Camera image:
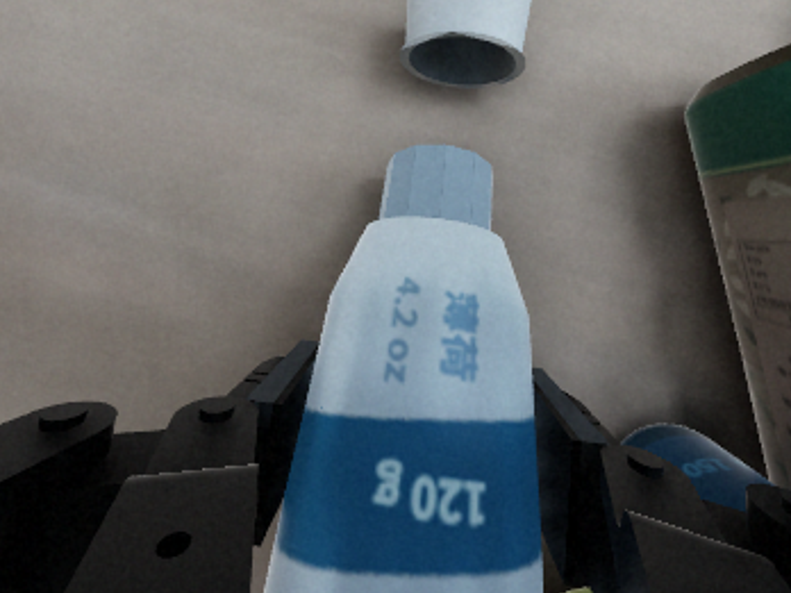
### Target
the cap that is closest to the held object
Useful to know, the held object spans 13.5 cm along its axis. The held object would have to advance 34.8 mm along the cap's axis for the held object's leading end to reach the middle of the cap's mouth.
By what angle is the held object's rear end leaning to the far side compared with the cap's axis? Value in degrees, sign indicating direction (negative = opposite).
-19
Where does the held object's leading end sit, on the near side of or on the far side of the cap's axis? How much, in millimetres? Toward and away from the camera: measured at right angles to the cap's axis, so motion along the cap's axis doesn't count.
far side, 2.1 mm
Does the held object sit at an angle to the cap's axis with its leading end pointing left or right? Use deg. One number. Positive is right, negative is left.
-1
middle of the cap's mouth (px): (461,64)
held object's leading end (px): (440,170)
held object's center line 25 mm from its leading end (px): (432,249)
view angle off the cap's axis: 65°
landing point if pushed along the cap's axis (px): (451,66)
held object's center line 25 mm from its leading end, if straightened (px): (431,252)
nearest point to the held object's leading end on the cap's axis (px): (449,170)
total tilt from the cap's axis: 19°
